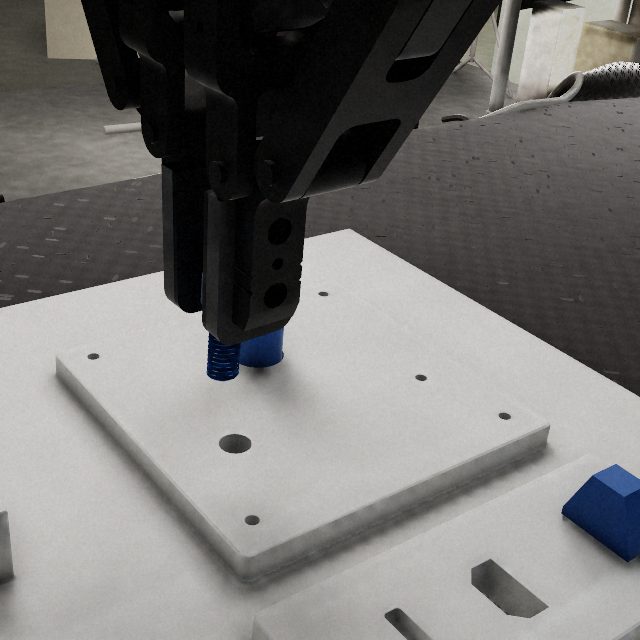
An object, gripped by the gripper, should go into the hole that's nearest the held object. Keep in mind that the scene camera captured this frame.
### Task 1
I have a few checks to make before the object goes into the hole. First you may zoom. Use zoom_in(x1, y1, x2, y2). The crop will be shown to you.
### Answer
zoom_in(100, 300, 310, 510)
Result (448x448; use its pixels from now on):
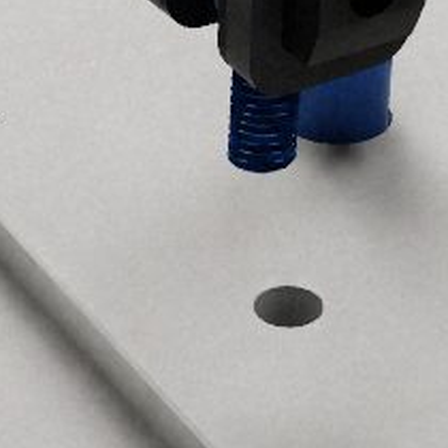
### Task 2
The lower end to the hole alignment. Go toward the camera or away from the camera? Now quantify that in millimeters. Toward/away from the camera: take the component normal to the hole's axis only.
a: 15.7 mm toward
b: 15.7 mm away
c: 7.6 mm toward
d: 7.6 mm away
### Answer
d
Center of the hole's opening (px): (288, 305)
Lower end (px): (261, 157)
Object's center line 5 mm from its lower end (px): (263, 121)
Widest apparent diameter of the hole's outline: 69 px
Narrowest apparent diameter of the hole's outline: 40 px
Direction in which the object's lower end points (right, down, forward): [-0.10, 0.88, 0.47]
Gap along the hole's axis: 27.2 mm
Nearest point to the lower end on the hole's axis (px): (296, 125)
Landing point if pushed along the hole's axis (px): (254, 340)
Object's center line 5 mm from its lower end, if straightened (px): (262, 121)
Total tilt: 1°
